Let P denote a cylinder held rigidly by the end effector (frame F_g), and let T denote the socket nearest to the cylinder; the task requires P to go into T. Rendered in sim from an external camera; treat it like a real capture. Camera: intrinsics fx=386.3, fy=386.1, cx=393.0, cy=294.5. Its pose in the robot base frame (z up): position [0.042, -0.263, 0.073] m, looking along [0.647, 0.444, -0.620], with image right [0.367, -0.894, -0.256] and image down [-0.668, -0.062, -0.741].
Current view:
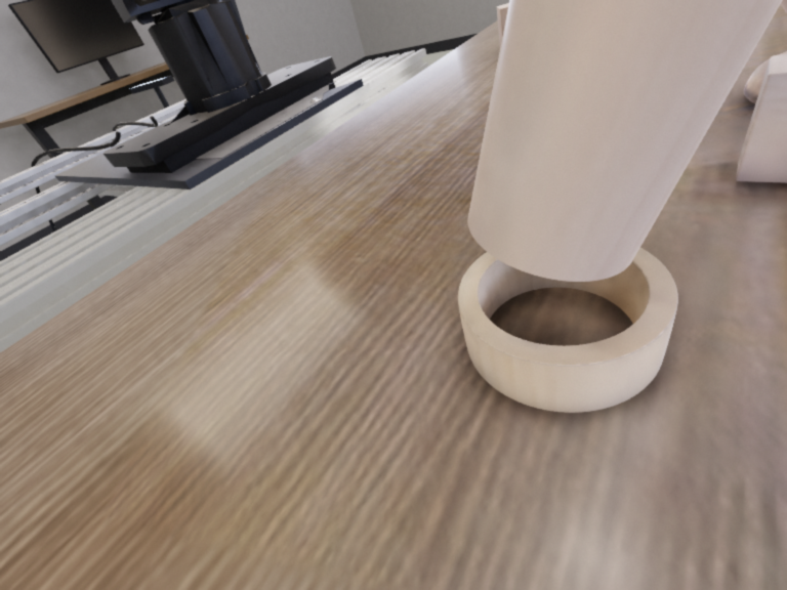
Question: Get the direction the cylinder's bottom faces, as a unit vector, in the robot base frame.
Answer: [-0.06, 0.29, -0.96]
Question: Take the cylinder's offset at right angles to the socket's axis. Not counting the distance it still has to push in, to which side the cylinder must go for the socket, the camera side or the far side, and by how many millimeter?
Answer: To the camera side, 0.7 mm.
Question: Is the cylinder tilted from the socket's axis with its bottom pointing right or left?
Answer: left
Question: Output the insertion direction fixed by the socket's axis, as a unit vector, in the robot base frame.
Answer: [0.00, 0.00, -1.00]
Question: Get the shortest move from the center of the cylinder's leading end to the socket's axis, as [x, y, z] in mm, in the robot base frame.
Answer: [-0.5, -1.8, 0.0]
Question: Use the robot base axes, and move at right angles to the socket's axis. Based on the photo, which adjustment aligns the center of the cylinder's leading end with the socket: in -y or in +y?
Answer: -y
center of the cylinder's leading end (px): [547, 229]
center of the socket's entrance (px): [557, 285]
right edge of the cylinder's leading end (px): [633, 245]
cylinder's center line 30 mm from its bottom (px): [614, 44]
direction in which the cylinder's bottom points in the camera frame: [-0.04, 0.73, 0.68]
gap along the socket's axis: 13.4 mm
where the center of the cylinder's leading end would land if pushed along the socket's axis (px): [548, 283]
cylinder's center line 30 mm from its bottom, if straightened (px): [545, 51]
